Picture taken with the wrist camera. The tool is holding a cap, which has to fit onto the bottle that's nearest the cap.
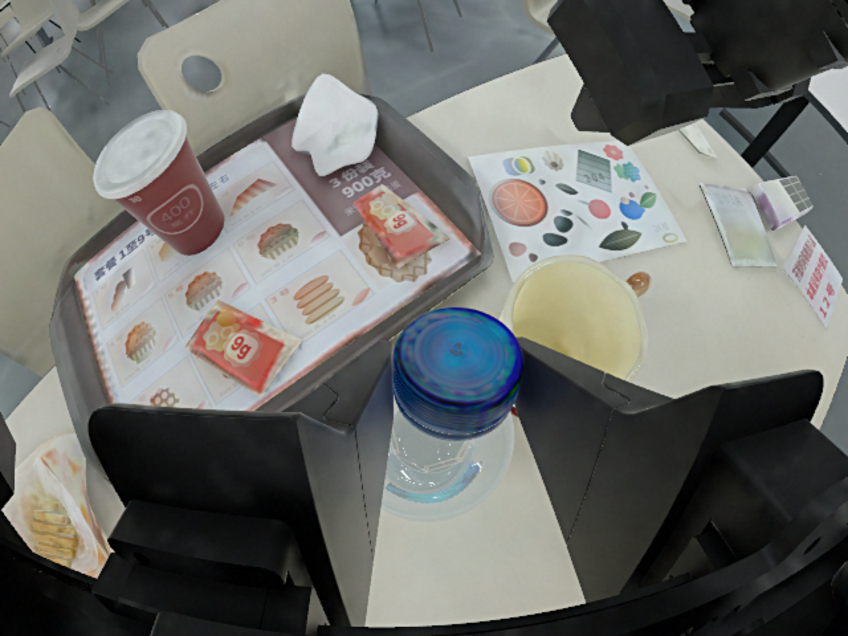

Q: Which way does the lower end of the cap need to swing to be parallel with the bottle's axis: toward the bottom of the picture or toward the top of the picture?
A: Up

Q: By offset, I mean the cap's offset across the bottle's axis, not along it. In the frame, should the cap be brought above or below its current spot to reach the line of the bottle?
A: Below

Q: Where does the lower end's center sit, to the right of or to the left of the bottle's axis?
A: Right

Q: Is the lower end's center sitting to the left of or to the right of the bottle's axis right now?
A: Right

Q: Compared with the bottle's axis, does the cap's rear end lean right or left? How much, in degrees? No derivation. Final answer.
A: 1 degree right

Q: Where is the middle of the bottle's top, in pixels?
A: [432, 424]

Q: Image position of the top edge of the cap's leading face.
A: [450, 341]

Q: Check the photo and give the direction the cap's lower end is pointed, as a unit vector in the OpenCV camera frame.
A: [-0.03, 0.69, 0.73]

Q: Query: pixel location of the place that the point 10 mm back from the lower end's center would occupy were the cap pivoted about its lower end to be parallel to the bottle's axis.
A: [458, 380]

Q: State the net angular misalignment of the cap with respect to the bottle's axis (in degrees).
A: 23
